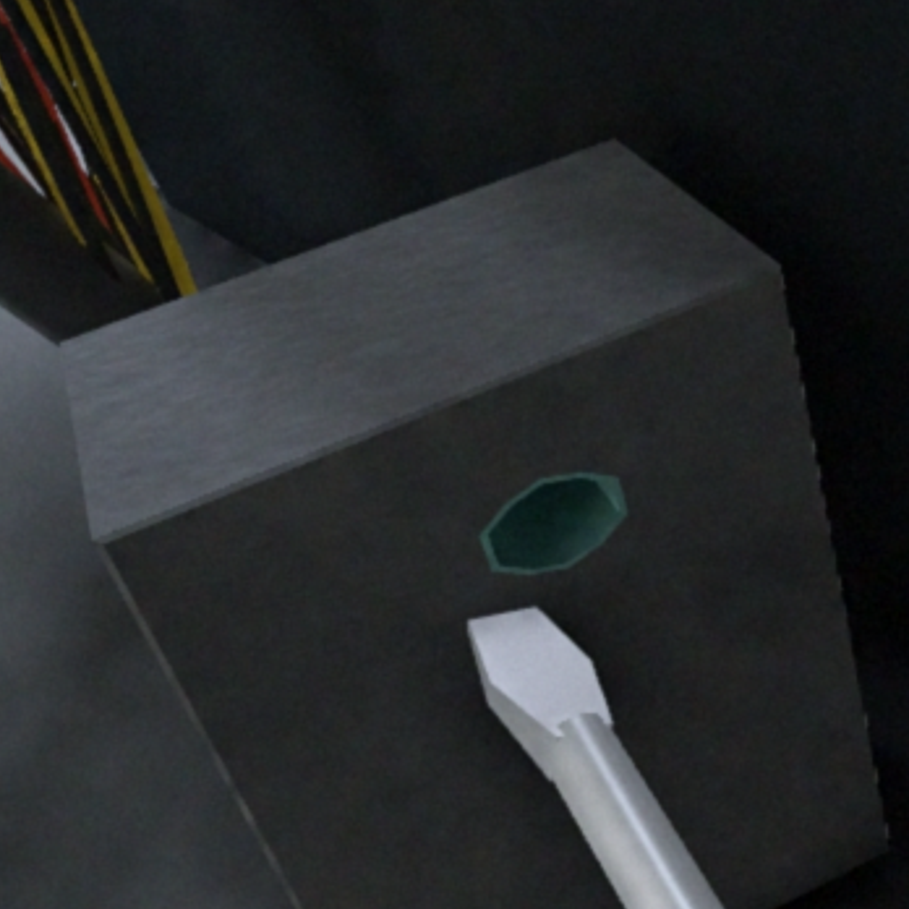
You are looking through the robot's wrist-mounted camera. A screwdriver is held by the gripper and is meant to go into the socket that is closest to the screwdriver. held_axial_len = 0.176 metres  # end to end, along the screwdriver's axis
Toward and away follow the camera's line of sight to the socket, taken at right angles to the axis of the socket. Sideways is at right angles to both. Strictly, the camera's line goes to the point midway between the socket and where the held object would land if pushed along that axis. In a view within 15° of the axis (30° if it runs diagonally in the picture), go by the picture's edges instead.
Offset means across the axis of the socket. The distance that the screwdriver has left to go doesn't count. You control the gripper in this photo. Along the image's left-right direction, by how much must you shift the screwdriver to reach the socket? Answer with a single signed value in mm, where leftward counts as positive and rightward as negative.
-7 mm
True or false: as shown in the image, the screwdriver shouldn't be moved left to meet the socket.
True
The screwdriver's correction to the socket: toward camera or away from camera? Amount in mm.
Toward camera, 4 mm.
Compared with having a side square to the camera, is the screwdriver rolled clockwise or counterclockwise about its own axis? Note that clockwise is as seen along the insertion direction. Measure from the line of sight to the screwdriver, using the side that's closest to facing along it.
clockwise
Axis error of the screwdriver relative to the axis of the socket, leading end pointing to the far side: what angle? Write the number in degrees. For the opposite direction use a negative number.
-10
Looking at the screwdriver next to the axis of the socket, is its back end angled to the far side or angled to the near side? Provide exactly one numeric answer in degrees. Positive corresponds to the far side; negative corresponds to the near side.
10
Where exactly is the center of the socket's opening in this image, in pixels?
[555, 524]
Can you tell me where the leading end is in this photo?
[501, 618]
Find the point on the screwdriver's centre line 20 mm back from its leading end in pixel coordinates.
[620, 817]
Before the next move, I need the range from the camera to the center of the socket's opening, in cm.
10.6 cm
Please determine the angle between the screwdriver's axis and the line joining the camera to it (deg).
47 degrees
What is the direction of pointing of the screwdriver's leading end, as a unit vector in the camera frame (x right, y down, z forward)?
[-0.45, -0.58, 0.68]
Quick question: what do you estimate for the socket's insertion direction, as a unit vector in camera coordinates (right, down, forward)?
[-0.39, -0.47, 0.79]
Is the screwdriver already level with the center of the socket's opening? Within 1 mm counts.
yes
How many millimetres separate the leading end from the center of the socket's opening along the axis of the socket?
1 mm
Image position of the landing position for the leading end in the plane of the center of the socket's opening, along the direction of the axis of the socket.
[499, 613]
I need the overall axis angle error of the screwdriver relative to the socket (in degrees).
10 degrees
